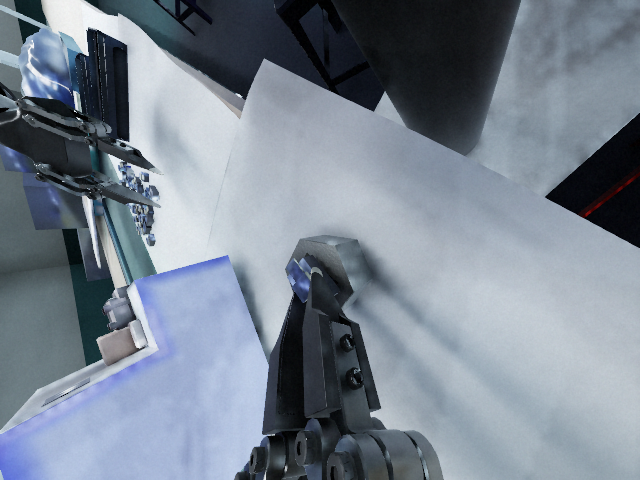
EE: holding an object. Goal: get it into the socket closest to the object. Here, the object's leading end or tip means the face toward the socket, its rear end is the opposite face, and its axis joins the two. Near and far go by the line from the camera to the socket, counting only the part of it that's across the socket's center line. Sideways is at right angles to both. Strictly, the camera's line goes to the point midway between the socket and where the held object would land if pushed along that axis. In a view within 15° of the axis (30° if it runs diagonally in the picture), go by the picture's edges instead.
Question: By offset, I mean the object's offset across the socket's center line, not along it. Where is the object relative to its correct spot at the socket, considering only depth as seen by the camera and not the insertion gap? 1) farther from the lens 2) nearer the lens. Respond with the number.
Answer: 2
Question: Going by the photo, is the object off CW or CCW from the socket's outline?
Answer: It's off 9° CW.
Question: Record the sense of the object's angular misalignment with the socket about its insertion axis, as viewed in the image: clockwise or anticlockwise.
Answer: clockwise
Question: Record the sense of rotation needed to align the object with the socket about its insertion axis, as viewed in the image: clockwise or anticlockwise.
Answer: anticlockwise
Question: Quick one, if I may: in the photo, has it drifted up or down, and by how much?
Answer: Down, 1.9 mm
